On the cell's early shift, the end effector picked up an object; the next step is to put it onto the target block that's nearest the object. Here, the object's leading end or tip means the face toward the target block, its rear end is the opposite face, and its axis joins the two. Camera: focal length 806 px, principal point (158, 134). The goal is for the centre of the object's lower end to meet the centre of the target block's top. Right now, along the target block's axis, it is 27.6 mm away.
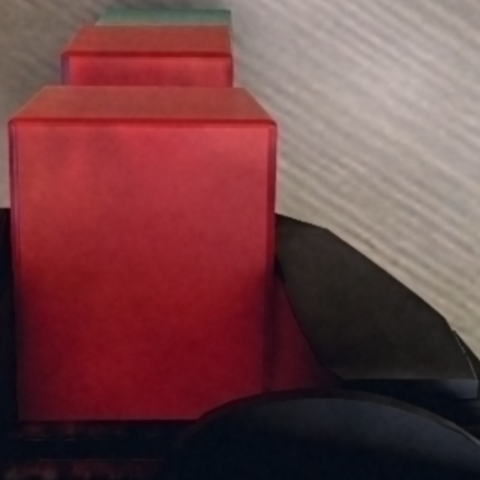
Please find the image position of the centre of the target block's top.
(147, 213)

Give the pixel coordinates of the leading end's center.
(145, 281)

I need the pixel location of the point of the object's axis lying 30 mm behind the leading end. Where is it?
(143, 375)

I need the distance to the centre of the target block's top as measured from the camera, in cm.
14.9 cm

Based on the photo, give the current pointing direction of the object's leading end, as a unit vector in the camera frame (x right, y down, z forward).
[-0.01, -0.18, 0.98]

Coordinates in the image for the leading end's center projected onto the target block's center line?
(133, 280)

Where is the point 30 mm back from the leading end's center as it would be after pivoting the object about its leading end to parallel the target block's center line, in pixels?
(125, 399)

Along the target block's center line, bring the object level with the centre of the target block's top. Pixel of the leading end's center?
(157, 214)

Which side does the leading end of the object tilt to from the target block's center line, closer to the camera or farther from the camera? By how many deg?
farther, 6°

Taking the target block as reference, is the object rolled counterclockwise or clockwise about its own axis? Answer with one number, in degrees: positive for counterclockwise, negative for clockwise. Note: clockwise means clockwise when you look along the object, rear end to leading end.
0

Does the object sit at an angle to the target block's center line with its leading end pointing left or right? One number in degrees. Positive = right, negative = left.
-3

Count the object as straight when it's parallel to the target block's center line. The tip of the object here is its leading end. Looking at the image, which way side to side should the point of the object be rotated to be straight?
Right

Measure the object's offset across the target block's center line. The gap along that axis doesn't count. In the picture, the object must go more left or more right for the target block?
More left

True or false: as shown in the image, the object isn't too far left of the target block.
True
